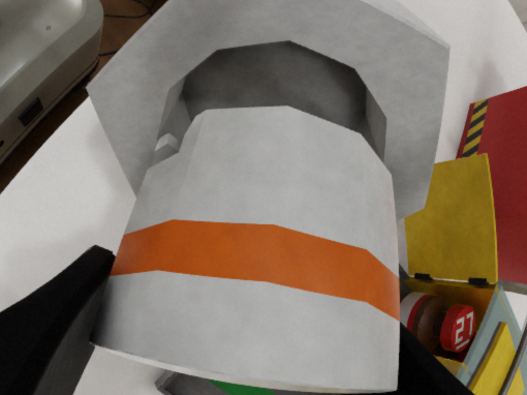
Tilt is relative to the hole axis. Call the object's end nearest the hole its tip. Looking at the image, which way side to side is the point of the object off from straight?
Right

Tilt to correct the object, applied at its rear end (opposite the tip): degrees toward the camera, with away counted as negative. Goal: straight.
13°

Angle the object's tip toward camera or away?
away

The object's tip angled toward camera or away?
toward

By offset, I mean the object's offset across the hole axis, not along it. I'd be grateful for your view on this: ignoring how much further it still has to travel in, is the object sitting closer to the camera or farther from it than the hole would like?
farther
